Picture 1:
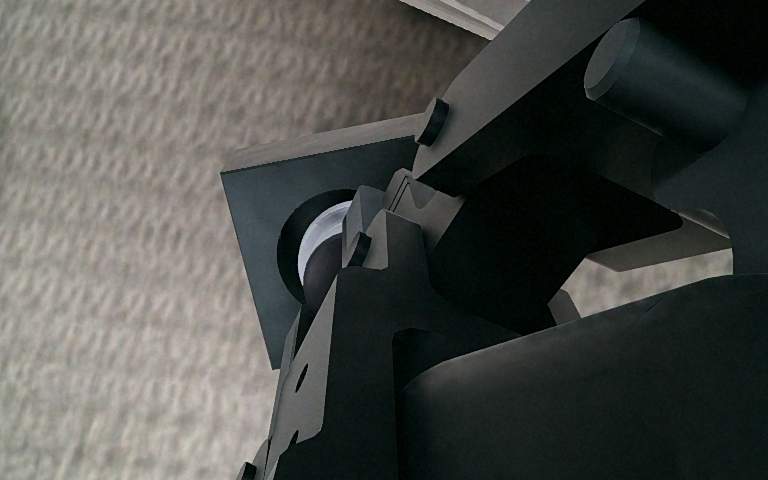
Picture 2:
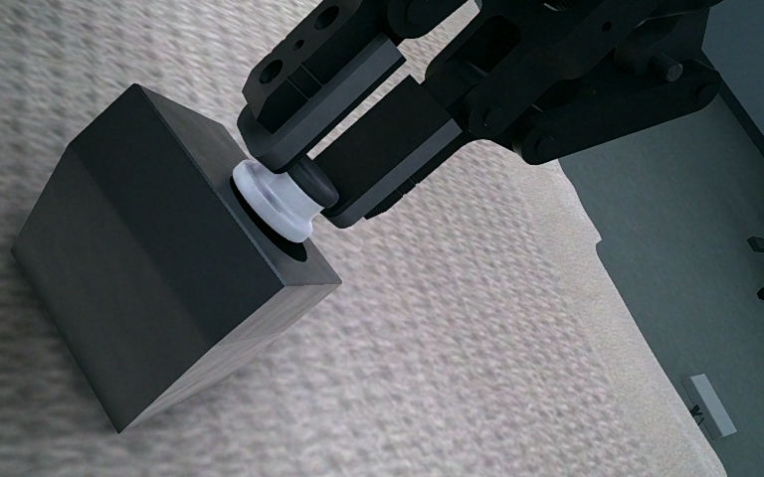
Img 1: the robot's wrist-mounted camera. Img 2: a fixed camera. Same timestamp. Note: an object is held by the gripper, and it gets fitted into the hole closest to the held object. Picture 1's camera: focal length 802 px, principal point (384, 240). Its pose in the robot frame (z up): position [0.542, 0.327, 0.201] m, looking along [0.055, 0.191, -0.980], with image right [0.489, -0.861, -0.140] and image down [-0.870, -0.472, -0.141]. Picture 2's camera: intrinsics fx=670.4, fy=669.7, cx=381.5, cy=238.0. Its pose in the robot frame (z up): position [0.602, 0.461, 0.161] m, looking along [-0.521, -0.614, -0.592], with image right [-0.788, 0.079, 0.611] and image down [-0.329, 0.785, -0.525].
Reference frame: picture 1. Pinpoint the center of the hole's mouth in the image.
(346, 256)
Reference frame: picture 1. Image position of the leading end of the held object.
(361, 258)
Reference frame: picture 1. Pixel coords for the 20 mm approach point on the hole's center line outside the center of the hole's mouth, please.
(343, 298)
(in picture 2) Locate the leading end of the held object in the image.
(266, 207)
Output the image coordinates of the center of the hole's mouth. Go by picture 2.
(269, 218)
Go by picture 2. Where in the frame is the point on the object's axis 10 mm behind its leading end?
(298, 178)
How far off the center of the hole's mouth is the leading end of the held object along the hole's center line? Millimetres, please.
0.9 mm
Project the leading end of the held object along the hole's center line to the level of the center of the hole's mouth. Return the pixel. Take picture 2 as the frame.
(263, 209)
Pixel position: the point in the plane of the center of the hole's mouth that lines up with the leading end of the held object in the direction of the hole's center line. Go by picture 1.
(361, 256)
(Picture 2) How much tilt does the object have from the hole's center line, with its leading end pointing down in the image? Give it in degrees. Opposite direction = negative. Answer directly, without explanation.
+1
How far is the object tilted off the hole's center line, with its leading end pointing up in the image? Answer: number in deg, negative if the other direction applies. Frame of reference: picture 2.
-1
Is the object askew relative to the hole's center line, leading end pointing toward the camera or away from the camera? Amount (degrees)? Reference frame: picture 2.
0°
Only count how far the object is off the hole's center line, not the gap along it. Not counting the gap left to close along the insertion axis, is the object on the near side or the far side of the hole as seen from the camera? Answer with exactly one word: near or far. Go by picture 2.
far
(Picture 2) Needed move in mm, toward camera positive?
1.5 mm
